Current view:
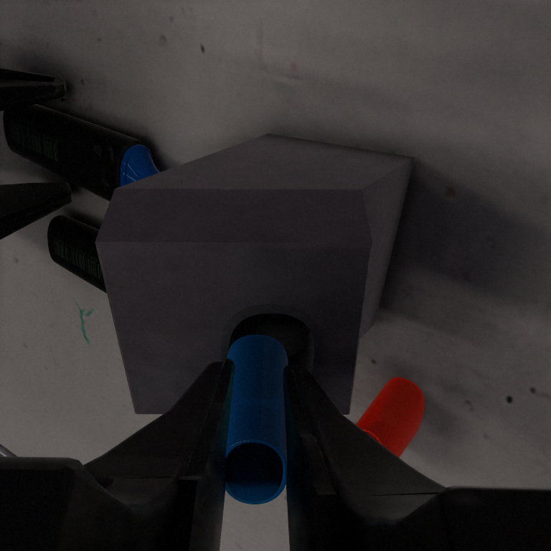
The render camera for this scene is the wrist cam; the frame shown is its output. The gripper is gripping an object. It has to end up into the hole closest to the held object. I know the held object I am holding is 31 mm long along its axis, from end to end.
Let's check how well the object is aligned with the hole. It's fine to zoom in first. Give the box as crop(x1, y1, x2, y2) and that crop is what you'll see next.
crop(150, 250, 450, 550)
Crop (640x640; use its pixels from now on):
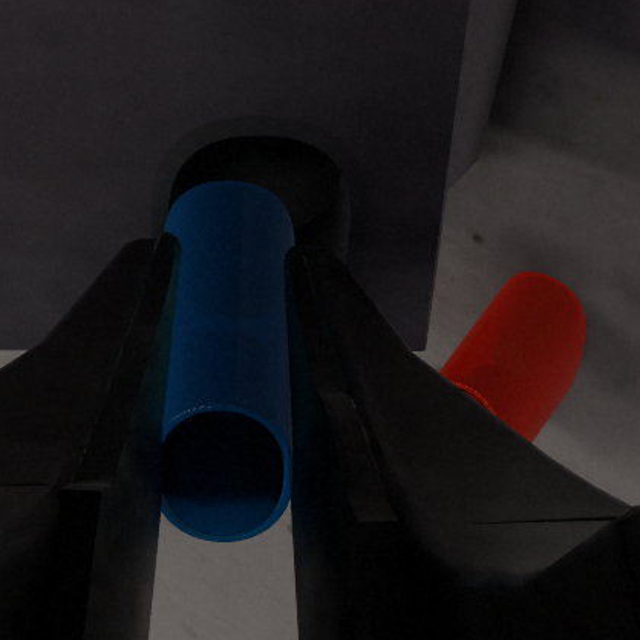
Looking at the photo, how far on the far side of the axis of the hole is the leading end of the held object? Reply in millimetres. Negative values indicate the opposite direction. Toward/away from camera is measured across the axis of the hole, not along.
4
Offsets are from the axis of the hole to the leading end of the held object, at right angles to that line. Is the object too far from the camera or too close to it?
Too far from the camera, by 4 mm.
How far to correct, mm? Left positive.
-4 mm
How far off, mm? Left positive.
4 mm
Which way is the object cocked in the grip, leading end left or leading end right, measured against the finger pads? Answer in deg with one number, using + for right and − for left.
0
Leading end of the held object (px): [229, 256]
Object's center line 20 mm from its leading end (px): [224, 392]
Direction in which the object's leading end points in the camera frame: [0.00, -0.64, 0.77]
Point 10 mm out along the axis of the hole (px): [258, 297]
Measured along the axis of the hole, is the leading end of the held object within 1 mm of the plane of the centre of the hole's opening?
Yes
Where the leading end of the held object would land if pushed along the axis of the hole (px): [229, 253]
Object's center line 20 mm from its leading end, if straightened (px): [225, 393]
